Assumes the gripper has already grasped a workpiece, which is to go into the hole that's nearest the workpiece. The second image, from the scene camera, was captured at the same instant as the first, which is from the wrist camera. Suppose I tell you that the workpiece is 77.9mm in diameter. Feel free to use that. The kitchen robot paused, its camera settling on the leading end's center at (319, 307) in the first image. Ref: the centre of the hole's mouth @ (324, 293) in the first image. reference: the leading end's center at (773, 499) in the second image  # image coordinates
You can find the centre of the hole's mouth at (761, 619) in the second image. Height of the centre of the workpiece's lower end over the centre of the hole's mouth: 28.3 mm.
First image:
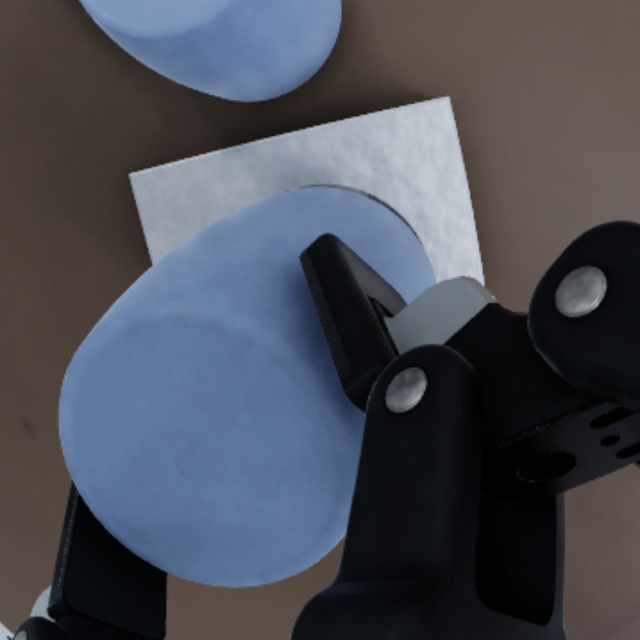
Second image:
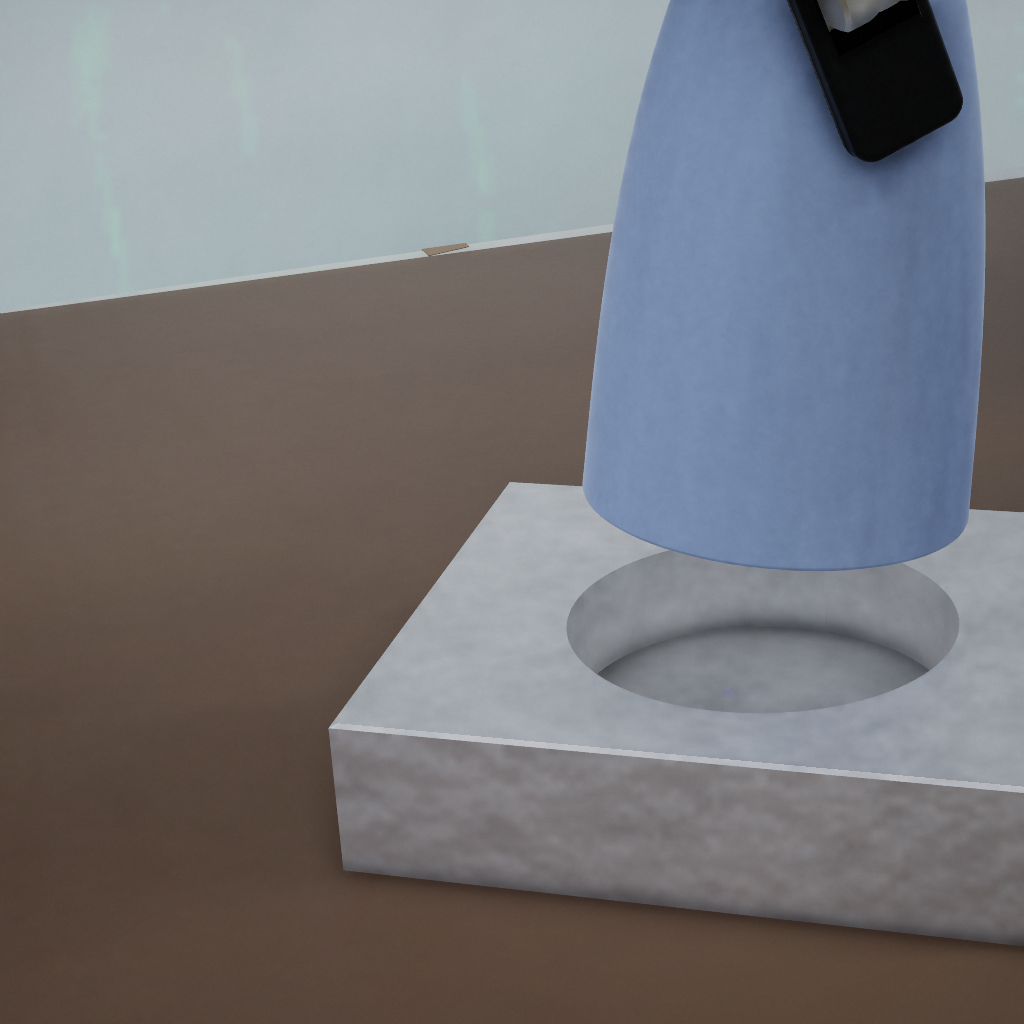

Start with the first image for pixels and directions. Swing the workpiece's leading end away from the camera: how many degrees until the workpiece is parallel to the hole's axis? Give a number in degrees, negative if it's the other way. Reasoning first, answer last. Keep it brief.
Leading end at (319, 307)
50 mm back along its center line: (280, 356)
If it were straight, that would be at (298, 371)
The difference has a component of 7.9 px nearer to the camera
At about 3.71 px/mm, that's 7.9 / 3.71 = 2.1 mm
Its rear end leans asin(2.1 / 50) = 2° that way, so its leading end points further from the camera
So: -2
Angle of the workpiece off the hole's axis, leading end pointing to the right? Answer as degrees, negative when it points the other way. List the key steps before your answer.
Leading end at (319, 307)
50 mm back along its center line: (280, 356)
If it were straight, that would be at (298, 371)
The difference has a component of 21.6 px to the left
At about 4.09 px/mm, that's 21.6 / 4.09 = 5.3 mm
Its rear end leans asin(5.3 / 50) = 6° that way, so its leading end points to the right
So: 6
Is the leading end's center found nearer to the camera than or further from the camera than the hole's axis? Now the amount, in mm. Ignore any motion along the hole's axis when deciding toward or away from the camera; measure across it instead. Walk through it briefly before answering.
The first image: leading end at (319, 307), hole at (324, 293)
The second image: leading end at (773, 499), hole at (761, 619)
Let g be the gap along the axis, d the offset away from the first image's camera, and s the offset to the right in the first image
s ≈ -0.2 mm
In the first image it looks 5.0 mm out along the axis: 0.3 g + 0.95 d = 5.0
In the second image it looks 24.3 mm out along the axis: 0.9 g + 0.28 d - 0.34 s = 24.3
Solving: g = 28.0 mm, d = -3.6 mm
So: nearer, 3.6 mm
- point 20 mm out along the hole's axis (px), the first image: (319, 310)
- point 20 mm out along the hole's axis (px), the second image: (759, 532)
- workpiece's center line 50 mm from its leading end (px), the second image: (795, 259)
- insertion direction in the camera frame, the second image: [0.06, 0.92, 0.40]
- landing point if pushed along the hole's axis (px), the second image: (775, 623)
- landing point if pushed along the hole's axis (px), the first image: (326, 283)
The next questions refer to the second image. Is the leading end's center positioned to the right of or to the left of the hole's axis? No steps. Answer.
right
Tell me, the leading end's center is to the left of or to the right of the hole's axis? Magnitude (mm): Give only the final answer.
right, 3.1 mm
